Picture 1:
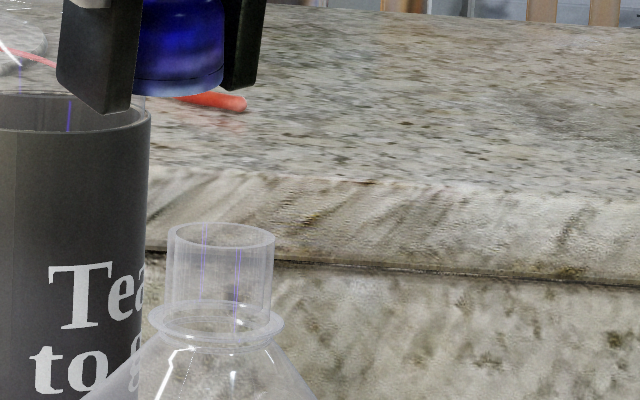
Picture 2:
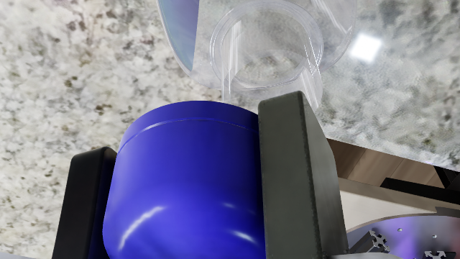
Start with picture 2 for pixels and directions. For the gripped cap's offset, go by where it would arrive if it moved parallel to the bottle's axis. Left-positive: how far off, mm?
14.5 mm
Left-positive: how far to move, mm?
-14.5 mm
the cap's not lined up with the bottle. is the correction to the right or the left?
to the right
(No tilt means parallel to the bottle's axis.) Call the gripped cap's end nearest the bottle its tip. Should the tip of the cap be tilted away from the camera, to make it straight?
Yes
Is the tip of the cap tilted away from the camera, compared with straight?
No
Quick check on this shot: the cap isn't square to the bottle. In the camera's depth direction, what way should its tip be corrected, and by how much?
Away from the camera, 8°
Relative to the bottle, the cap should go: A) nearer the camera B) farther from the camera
B
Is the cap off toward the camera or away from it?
toward
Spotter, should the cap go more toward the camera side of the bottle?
No
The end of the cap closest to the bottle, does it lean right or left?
It leans right.
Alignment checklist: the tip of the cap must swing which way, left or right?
left
